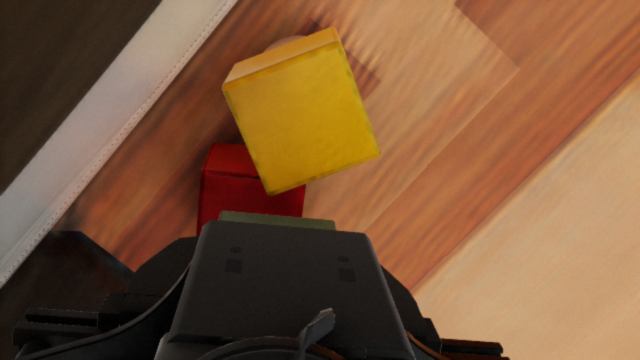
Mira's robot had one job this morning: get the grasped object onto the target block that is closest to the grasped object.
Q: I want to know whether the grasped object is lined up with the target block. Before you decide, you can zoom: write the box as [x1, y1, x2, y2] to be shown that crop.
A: [170, 110, 420, 360]
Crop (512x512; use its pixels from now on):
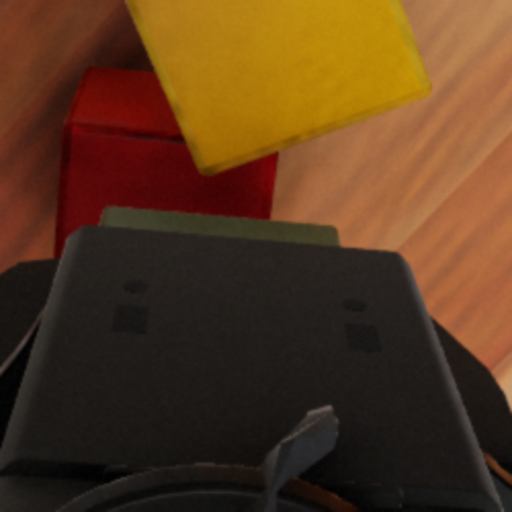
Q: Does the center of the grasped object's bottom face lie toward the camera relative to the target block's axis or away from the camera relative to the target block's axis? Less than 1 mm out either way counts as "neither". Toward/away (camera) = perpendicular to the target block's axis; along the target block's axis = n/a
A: away
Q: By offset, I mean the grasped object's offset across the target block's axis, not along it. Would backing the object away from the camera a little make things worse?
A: Yes
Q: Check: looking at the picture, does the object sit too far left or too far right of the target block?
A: Too far right
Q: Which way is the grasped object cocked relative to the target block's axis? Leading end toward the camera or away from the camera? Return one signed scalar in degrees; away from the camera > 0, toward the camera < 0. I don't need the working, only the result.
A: 0
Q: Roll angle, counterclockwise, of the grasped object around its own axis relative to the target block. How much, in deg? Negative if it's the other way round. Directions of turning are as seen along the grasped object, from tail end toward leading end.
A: 0
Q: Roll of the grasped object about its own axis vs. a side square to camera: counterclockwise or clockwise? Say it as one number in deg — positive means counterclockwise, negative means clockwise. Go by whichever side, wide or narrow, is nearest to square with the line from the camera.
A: -3
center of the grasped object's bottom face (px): (211, 320)
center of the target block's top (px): (162, 232)
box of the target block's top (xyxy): [48, 122, 280, 335]
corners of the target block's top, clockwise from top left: (61, 122), (280, 144), (257, 335), (48, 316)
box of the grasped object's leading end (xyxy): [88, 203, 339, 429]
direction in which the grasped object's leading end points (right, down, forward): [-0.04, -0.33, 0.94]
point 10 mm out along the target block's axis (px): (157, 261)
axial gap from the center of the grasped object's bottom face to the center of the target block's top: 22.3 mm
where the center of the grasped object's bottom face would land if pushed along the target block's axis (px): (215, 249)
